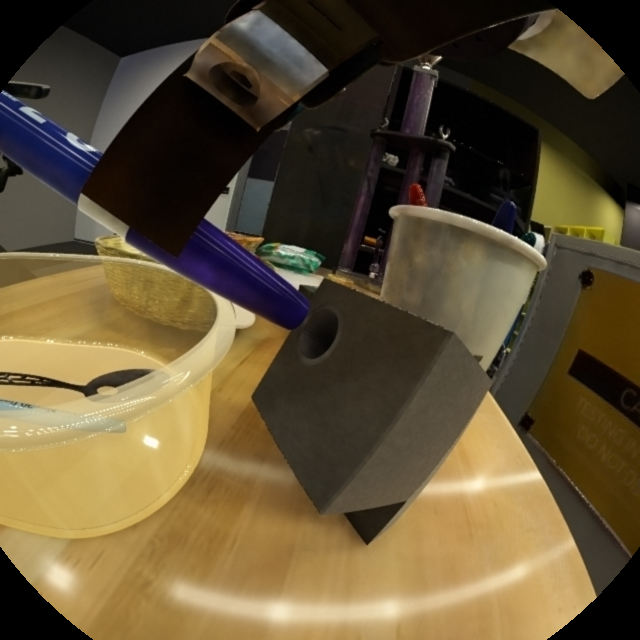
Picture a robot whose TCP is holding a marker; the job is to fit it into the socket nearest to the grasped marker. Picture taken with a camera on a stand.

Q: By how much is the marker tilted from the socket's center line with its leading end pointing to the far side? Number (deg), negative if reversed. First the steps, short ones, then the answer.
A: Leading end at [296, 313]
50 mm back along its center line: [118, 198]
If it were straight, that would be at [114, 207]
The difference has a component of 1.4 px to the near side
At about 1.08 px/mm, that's 1.4 / 1.08 = 1.3 mm
Its back end leans asin(1.3 / 50) = 1° that way, so its leading end points to the far side
=> 1

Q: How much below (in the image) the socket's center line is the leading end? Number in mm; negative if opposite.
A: -1.8

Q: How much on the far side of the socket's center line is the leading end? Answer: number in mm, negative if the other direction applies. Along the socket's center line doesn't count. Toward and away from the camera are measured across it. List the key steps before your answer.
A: Leading end at [296, 313], socket at [317, 333]
Gap along the axis ≈ 11.5 mm
Pushed straight in, it lands at [326, 331]
Its miss has a component of 6.7 px to the near side
Scale that way ≈ 2.14 px/mm
Offset = 6.7 / 2.14 = 3.1 mm
=> -3.1

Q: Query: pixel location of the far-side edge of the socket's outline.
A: [304, 325]

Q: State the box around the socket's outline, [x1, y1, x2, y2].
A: [299, 309, 338, 359]

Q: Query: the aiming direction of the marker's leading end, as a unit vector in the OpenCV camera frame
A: [0.66, 0.44, 0.61]
